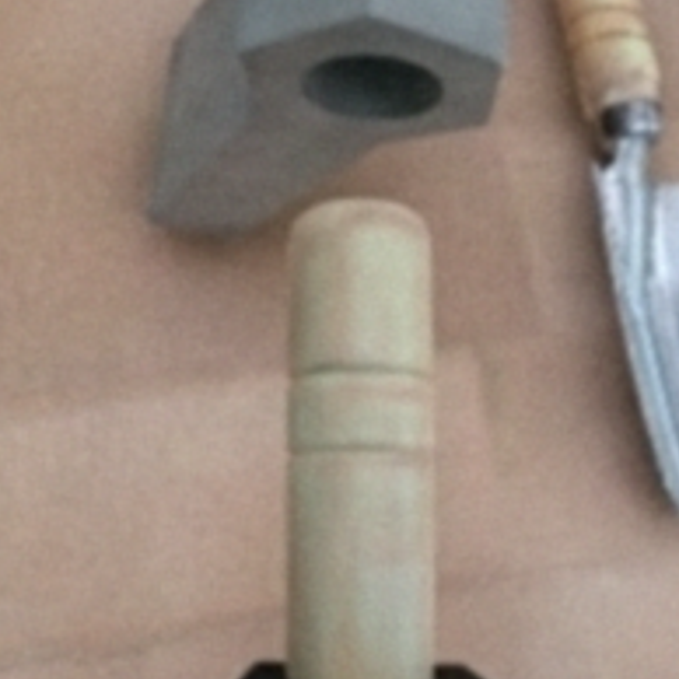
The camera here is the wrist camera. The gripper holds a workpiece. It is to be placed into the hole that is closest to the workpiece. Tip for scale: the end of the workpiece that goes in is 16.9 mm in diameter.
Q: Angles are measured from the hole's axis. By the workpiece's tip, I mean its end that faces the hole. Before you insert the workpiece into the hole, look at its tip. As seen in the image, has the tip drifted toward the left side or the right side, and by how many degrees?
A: The left side, 3.5 degrees
